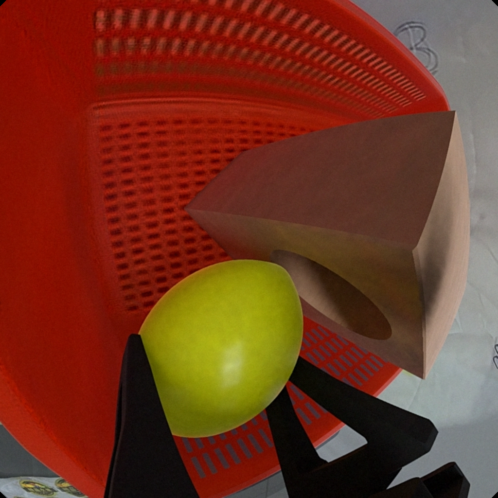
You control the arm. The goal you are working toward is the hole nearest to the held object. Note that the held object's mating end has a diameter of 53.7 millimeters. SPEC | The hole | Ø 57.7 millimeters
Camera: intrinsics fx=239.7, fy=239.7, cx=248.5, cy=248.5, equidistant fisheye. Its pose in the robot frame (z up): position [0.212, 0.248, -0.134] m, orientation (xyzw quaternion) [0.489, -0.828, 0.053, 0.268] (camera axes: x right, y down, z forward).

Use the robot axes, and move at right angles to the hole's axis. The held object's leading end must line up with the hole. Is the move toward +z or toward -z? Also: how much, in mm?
11 mm +z
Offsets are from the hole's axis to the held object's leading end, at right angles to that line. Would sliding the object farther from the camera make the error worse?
No
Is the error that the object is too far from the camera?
No
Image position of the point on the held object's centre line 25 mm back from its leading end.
(240, 321)
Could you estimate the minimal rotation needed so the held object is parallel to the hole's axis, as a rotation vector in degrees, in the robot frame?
[1, 0, -1]
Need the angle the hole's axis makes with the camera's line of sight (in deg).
75
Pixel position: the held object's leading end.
(283, 268)
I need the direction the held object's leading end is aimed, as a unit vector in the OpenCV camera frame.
[0.63, -0.75, 0.20]
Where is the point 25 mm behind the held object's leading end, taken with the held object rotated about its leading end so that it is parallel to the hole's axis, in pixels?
(240, 321)
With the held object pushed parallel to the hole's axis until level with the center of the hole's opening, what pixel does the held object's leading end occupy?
(286, 264)
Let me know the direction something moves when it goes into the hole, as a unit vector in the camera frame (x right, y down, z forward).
[0.63, -0.74, 0.22]
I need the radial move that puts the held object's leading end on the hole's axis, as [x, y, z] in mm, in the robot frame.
[-17.8, -5.5, 10.9]
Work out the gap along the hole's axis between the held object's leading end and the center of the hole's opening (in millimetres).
2
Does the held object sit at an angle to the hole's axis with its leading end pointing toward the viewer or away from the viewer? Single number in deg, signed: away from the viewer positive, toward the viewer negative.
-1
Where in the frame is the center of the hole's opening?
(327, 299)
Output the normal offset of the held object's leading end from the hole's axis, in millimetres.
22
